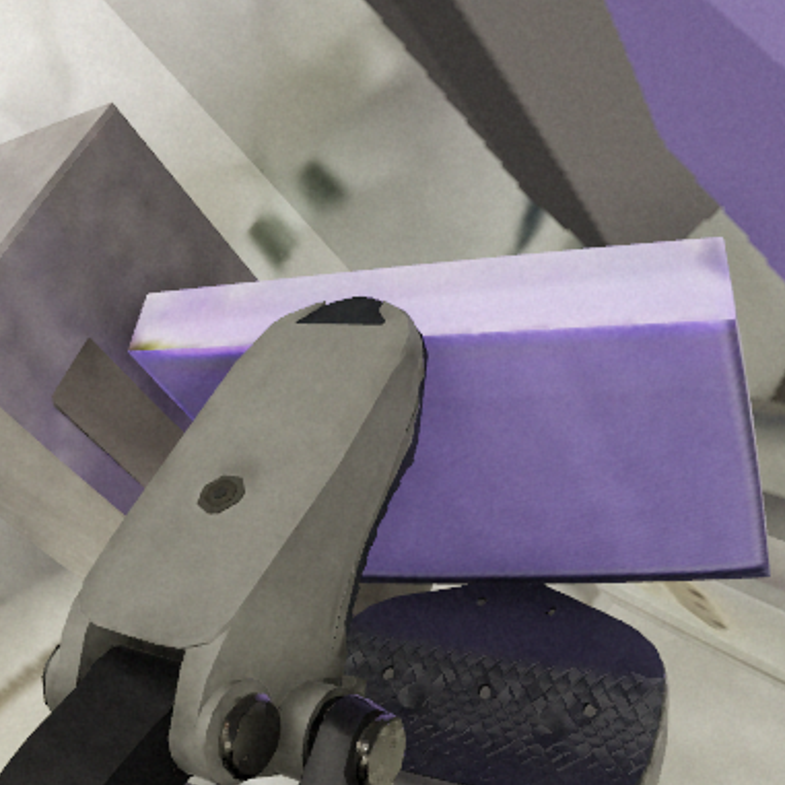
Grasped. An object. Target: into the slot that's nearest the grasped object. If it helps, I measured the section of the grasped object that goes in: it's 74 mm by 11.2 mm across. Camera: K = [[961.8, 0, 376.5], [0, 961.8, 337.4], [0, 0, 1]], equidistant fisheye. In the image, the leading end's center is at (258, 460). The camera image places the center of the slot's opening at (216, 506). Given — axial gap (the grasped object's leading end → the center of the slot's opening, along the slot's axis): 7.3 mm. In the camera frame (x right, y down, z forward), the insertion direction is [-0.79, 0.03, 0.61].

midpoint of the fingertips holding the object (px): (475, 443)
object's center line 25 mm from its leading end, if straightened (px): (378, 468)
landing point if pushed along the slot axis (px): (228, 458)
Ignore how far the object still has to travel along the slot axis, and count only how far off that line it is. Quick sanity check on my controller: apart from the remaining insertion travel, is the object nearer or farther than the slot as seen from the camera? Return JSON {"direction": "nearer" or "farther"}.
{"direction": "farther"}
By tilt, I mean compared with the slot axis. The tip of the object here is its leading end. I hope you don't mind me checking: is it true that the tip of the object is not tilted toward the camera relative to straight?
No
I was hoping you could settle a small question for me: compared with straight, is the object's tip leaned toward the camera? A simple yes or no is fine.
Yes
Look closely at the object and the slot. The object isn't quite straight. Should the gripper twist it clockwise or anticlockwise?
clockwise
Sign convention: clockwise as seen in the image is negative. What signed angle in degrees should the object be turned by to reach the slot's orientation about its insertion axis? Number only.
-3.0
